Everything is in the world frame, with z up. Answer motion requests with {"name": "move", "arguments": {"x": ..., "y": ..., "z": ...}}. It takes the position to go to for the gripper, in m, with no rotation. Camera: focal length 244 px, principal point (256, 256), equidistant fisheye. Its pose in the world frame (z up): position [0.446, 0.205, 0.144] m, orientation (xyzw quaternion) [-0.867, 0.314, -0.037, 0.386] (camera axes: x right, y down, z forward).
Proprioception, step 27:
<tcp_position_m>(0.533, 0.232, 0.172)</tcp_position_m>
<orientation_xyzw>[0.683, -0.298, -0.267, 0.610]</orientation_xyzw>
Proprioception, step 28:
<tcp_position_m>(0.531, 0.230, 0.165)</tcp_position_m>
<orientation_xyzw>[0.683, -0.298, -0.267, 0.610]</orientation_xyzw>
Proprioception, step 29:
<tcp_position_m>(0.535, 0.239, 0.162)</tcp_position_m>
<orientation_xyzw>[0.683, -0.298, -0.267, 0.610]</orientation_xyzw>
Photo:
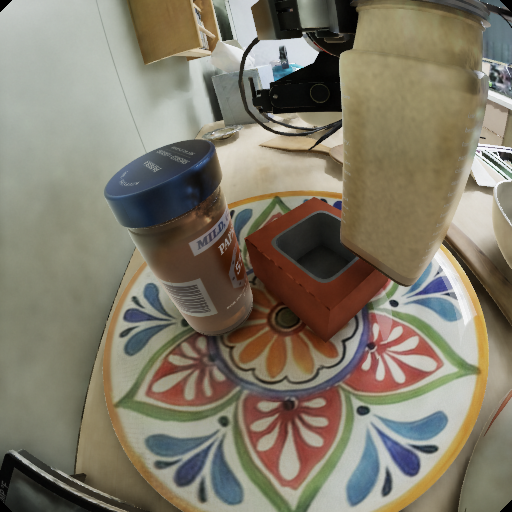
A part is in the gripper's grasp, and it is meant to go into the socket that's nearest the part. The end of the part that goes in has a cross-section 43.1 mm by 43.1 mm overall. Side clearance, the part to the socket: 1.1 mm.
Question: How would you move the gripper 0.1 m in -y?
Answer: {"name": "move", "arguments": {"x": 0.535, "y": 0.139, "z": 0.162}}
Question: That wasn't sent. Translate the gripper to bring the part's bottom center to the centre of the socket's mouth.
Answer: {"name": "move", "arguments": {"x": 0.525, "y": 0.278, "z": 0.143}}
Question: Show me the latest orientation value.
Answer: [0.683, -0.298, -0.267, 0.610]
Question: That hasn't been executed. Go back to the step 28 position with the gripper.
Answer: {"name": "move", "arguments": {"x": 0.531, "y": 0.230, "z": 0.165}}
